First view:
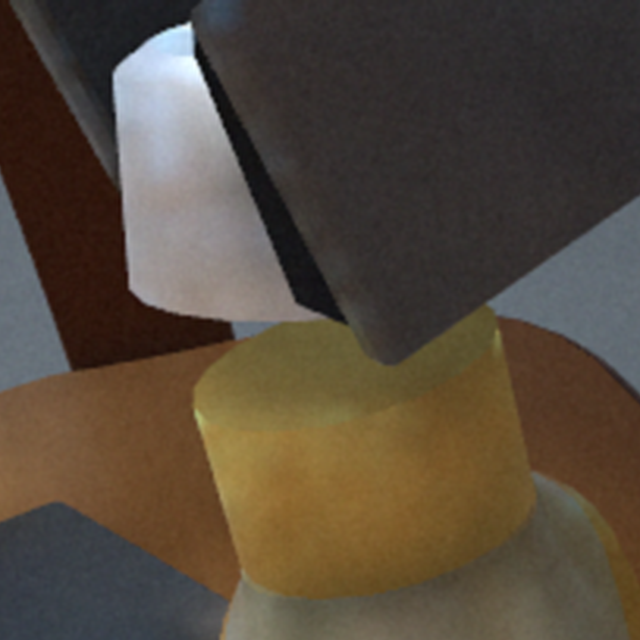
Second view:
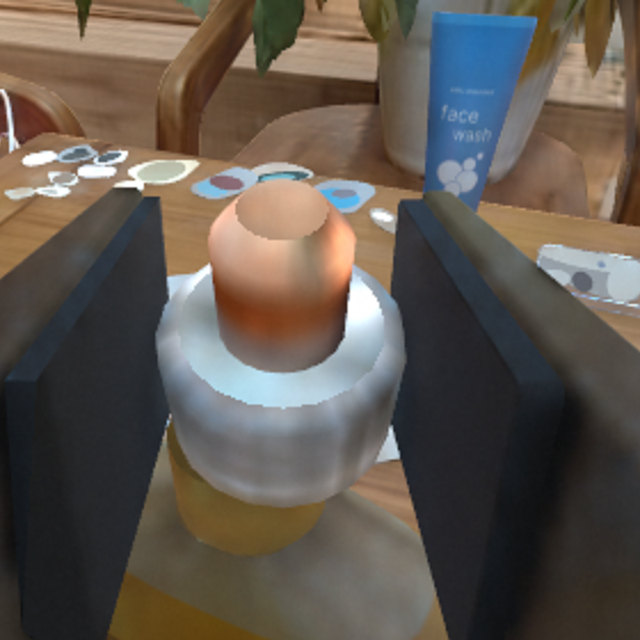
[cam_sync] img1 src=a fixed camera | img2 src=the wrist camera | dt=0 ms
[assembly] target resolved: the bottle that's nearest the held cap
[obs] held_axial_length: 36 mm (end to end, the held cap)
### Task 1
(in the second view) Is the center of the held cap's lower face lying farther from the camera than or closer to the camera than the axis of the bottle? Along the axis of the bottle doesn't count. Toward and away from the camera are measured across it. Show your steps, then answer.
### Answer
The second view: leading end at [282, 410], bottle at [248, 428]
The first view: leading end at [319, 268], bottle at [342, 358]
Let g be the gap along the axis, d the offset away from the second view's camera, and s the offset to the right in the second view
s ≈ 5.0 mm
In the second view it looks 2.4 mm out along the axis: 0.71 g + 0.7 d - 0.02 s = 2.4
In the first view it looks 7.6 mm out along the axis: 0.93 g - 0.16 d + 0.34 s = 7.6
Solving: g = 5.9 mm, d = -2.4 mm
So: closer
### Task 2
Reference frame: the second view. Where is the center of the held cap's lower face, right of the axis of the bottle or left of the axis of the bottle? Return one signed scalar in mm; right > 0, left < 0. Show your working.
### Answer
Leading end at [282, 410], bottle at [248, 428]
Gap along the axis ≈ 5.9 mm
Pushed straight on, it lands at [282, 438]
Its miss has a component of 33.2 px right
Scale that way ≈ 6.58 px/mm
Offset = 33.2 / 6.58 = 5.0 mm
So: 5.0
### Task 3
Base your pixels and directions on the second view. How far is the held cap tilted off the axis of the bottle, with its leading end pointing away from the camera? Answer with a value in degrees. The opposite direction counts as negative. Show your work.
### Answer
If it were straight, the held cap would be seen about 47° from end-on
It's seen about 34° from end-on
Its upper end leans 47 - 34 = 13° closer to the camera, so its leading end points farther from the camera
So: 13
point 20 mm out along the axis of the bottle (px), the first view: [281, 123]
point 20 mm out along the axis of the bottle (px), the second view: [243, 321]
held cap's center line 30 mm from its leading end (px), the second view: [282, 254]
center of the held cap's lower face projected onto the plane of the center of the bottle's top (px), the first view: [336, 333]
